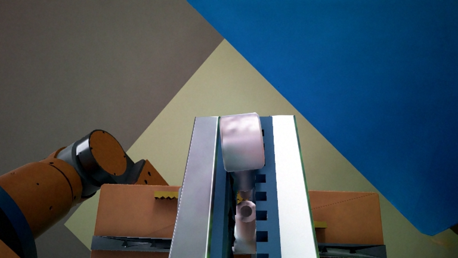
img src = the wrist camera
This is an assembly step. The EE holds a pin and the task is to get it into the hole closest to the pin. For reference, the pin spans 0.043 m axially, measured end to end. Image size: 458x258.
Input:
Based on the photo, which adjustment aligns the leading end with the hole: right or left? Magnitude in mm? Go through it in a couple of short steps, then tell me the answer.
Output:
Leading end at [245, 193], hole at [246, 211]
Gap along the axis ≈ 3.0 mm
Pushed straight in, it lands at [244, 197]
Its miss has a component of 3.3 px left
Scale that way ≈ 3.56 px/mm
Offset = 3.3 / 3.56 = 0.9 mm
Answer: right, 0.9 mm
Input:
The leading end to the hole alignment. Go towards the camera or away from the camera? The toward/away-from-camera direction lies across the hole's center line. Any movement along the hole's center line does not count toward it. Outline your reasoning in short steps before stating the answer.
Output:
Leading end at [245, 193], hole at [246, 211]
Gap along the axis ≈ 3.0 mm
Pushed straight in, it lands at [244, 197]
Its miss has a component of 13.2 px away from the camera
Scale that way ≈ 3.39 px/mm
Offset = 13.2 / 3.39 = 3.9 mm
Answer: towards
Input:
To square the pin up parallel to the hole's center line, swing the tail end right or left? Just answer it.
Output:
right
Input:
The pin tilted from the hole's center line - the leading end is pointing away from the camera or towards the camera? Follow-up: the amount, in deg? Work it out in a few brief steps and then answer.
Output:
If it were straight, the pin would be seen about 22° from end-on
It's seen about 14° from end-on
Its tail end leans 22 - 14 = 8° towards the camera, so its leading end points away from the camera
Answer: away, 8 degrees
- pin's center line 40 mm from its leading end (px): [241, 137]
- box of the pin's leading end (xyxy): [239, 188, 251, 199]
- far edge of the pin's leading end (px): [246, 188]
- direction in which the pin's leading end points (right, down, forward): [0.06, 0.41, 0.91]
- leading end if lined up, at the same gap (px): [246, 207]
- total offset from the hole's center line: 4.0 mm
